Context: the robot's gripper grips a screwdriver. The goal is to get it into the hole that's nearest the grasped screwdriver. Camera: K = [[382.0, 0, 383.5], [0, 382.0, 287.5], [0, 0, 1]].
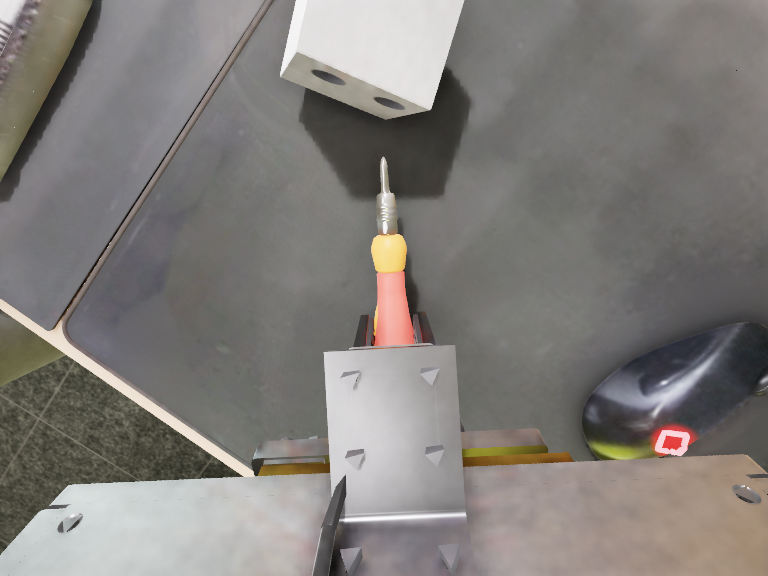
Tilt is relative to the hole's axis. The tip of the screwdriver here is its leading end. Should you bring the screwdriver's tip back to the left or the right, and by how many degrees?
The right, 20.3°

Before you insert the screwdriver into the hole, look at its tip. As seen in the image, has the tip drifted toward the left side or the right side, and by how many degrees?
The left side, 20.3 degrees

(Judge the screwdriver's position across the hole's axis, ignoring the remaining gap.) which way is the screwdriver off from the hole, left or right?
right

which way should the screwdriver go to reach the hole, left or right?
left

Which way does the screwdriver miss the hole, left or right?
right

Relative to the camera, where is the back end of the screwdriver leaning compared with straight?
Toward the camera
